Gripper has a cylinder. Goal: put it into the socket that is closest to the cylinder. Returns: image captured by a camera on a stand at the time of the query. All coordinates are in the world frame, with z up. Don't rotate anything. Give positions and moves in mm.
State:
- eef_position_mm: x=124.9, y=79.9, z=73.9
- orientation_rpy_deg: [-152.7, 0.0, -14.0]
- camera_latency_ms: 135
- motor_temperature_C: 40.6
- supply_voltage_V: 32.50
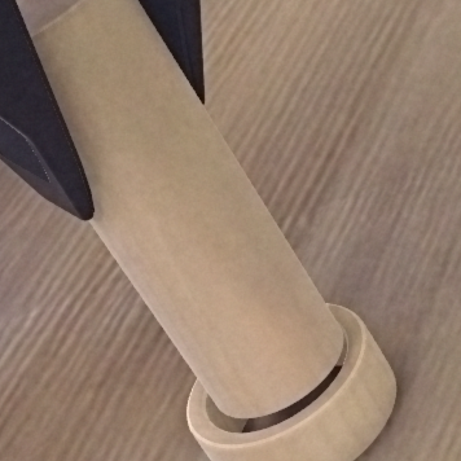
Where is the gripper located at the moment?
x=124.9, y=79.9, z=73.9
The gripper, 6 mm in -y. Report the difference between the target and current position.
x=0.0, y=-6.0, z=0.0
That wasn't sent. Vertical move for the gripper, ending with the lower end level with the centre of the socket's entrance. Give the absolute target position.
x=124.9, y=79.9, z=72.1
